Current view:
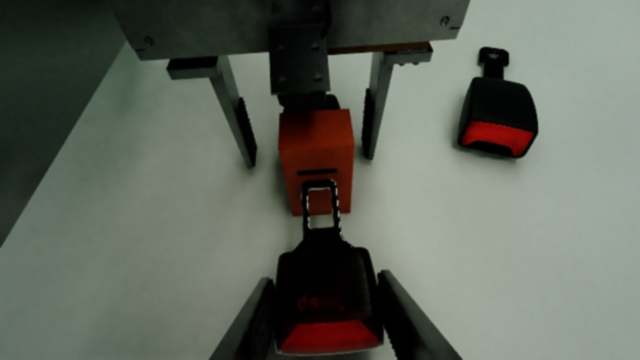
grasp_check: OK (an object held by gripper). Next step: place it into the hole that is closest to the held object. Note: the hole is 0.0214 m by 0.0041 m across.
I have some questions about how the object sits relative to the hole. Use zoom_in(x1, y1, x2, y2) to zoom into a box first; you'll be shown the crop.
zoom_in(210, 150, 380, 320)
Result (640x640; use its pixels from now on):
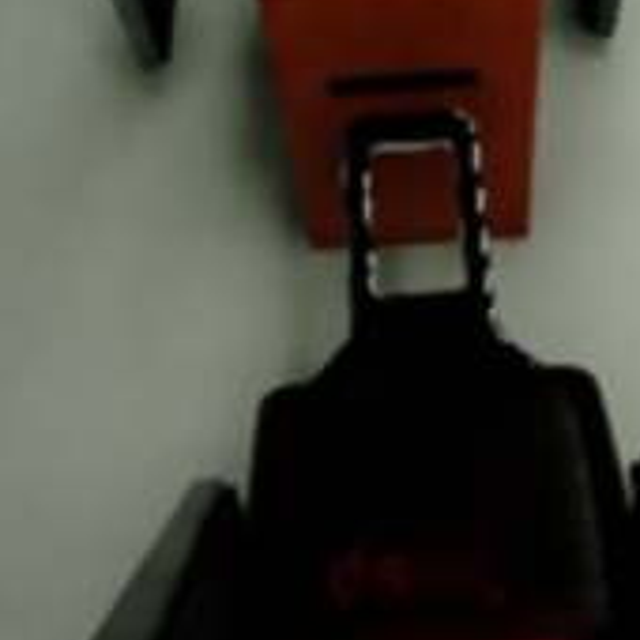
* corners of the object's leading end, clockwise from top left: (348, 114), (468, 106), (468, 114), (349, 122)
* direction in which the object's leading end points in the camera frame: [-0.06, -0.91, 0.41]
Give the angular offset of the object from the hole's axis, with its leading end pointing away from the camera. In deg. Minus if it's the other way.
-13
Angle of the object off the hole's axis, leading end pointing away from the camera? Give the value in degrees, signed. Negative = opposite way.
-13
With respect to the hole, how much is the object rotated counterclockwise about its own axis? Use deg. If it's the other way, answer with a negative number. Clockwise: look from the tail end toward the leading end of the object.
-1
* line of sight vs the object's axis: 66 degrees
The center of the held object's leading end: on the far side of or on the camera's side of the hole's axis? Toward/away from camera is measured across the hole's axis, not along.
camera's side
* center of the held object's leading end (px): (408, 114)
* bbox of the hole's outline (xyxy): [334, 70, 471, 95]
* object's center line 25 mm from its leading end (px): (419, 273)
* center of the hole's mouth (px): (403, 83)
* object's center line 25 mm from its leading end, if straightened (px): (416, 257)
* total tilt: 13 degrees
